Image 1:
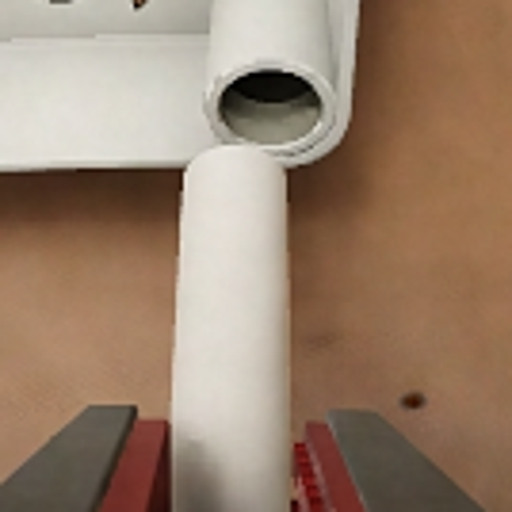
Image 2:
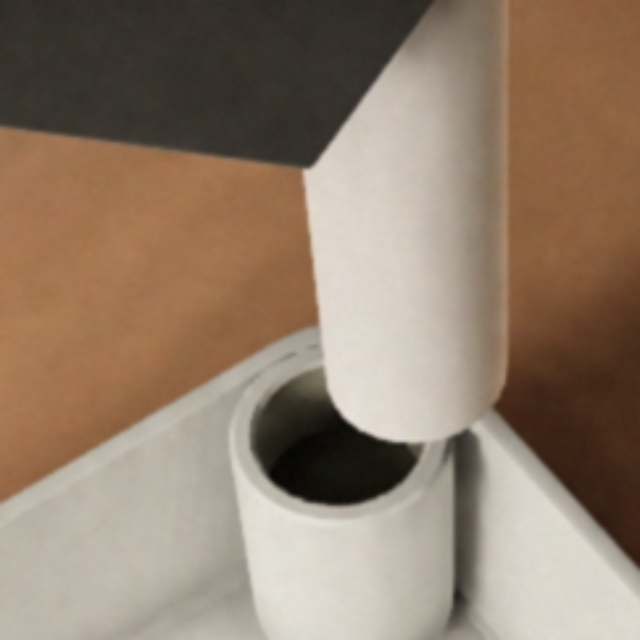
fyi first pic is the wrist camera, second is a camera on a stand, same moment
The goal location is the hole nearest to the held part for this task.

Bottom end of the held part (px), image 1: (235, 180)
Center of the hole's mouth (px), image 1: (270, 110)
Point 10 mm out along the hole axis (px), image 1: (269, 164)
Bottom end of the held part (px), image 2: (415, 372)
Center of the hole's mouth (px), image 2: (339, 430)
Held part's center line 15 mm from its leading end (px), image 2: (408, 238)
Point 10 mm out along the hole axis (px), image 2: (333, 353)
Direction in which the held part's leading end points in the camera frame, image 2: [0.25, 0.49, 0.83]
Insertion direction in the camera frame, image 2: [0.24, 0.48, 0.84]
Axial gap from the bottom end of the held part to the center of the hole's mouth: 8.8 mm
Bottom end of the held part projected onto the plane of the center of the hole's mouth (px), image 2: (417, 440)
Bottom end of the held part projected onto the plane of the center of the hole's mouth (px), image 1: (237, 133)
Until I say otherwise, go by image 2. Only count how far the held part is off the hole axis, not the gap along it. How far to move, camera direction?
1.4 mm away from the camera.
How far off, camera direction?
1.4 mm too close to the camera.
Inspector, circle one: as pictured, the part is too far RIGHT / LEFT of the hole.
Right
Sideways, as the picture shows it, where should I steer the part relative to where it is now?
Further left
